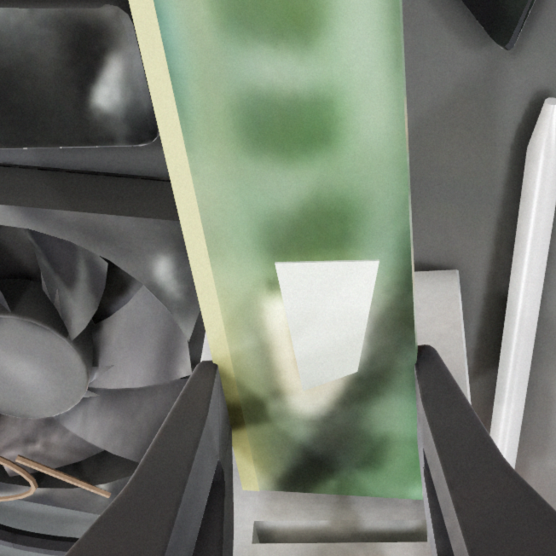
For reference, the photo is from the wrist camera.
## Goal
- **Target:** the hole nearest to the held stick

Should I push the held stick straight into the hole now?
Not yet. Twist the held stick 4° counterclockwise, as seen from its tail end. Then slide it straight in.

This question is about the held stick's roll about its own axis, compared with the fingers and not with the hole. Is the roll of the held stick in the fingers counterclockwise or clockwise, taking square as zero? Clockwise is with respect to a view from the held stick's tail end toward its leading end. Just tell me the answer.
Clockwise

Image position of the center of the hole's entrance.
[338, 531]

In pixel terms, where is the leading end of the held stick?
[332, 485]

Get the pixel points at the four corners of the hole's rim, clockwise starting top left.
[253, 521], [426, 519], [427, 543], [251, 543]

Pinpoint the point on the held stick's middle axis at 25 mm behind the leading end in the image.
[318, 386]

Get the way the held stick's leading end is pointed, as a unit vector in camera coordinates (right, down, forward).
[0.14, 0.76, 0.64]

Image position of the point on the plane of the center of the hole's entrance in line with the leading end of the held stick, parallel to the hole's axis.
[340, 531]

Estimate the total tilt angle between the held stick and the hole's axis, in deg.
1
